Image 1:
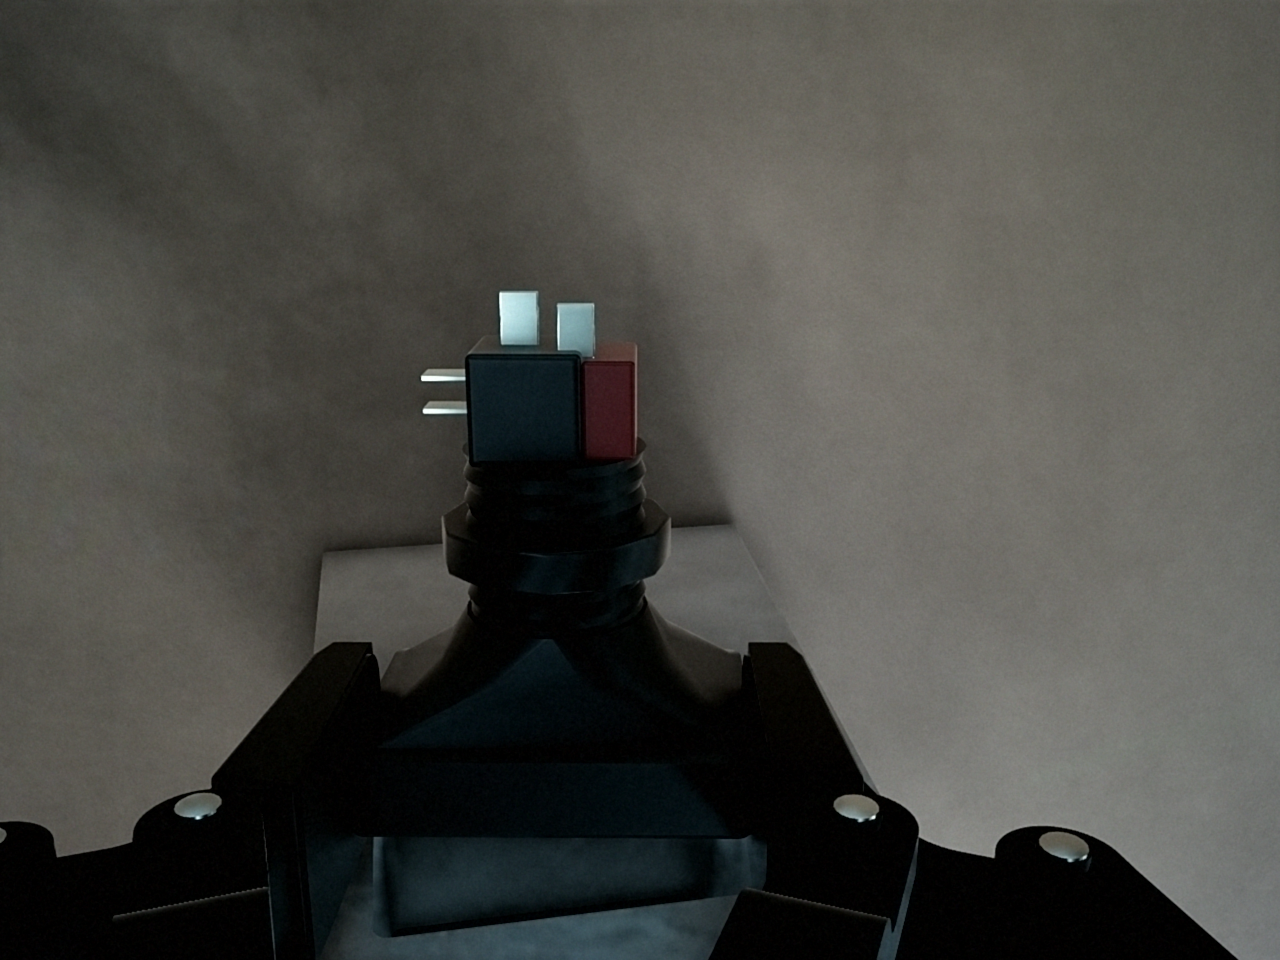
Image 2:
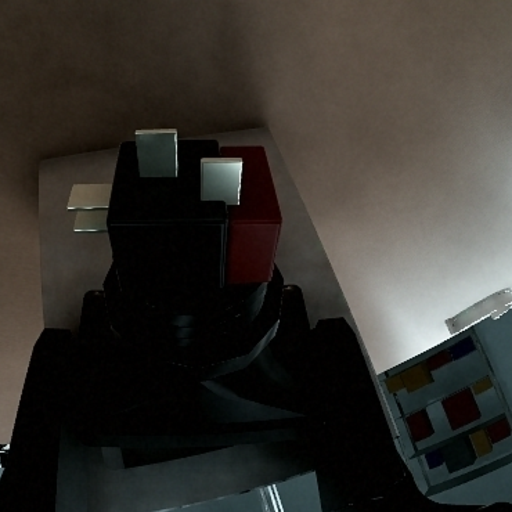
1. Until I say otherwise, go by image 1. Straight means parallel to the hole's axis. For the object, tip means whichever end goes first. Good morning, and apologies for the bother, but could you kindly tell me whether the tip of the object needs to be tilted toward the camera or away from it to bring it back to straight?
Away

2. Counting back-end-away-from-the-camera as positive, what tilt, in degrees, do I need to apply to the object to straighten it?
-11 degrees

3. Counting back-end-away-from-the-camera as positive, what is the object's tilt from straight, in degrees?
11 degrees

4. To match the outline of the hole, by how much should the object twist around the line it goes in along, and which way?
Anticlockwise, 11°.

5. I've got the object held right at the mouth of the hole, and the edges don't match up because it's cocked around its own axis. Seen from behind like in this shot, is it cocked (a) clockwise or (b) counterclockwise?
a

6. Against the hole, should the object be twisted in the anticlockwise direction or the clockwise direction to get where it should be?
anticlockwise
